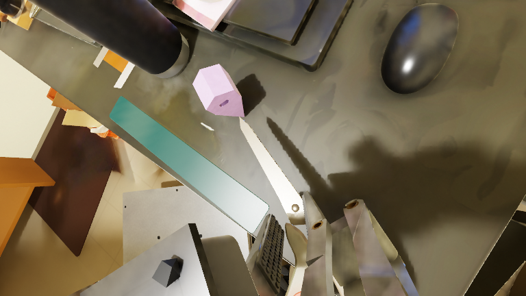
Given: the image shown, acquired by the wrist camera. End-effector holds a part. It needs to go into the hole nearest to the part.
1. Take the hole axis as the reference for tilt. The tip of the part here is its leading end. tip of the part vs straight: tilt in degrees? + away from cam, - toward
+6°

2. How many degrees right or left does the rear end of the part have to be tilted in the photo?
2° right.

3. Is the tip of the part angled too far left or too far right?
Too far right

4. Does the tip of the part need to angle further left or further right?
Further left

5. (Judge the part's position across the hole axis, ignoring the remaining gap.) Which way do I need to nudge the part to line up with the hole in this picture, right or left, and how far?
Left, 7.6 mm
